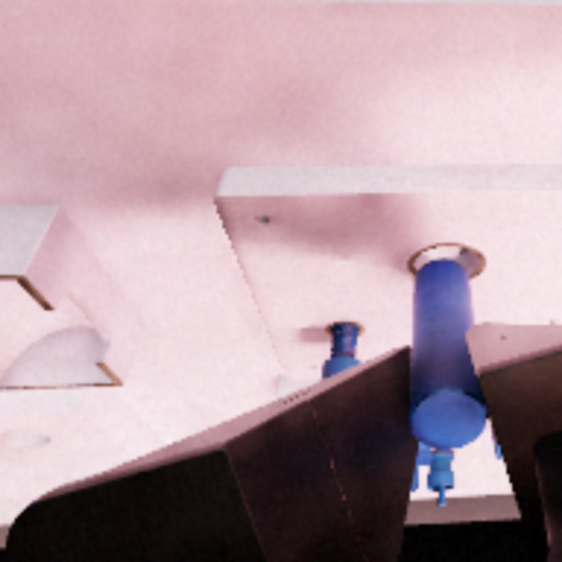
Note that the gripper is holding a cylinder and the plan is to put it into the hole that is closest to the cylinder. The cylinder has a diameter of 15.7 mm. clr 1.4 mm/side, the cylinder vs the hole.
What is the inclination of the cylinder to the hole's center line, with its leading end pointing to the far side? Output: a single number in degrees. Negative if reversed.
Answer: 27
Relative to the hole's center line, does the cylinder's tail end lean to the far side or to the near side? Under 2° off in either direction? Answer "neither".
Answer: Near side
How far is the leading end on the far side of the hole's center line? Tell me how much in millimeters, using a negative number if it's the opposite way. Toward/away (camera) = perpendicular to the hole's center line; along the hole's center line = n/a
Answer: 0.3
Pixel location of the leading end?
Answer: x=441, y=282
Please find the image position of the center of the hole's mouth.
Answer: x=447, y=264
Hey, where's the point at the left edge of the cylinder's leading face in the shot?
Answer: x=413, y=284
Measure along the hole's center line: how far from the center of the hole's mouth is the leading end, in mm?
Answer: 5.4 mm
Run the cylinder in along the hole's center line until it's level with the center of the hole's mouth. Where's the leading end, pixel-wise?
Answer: x=440, y=265
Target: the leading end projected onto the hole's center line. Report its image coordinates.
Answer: x=447, y=281
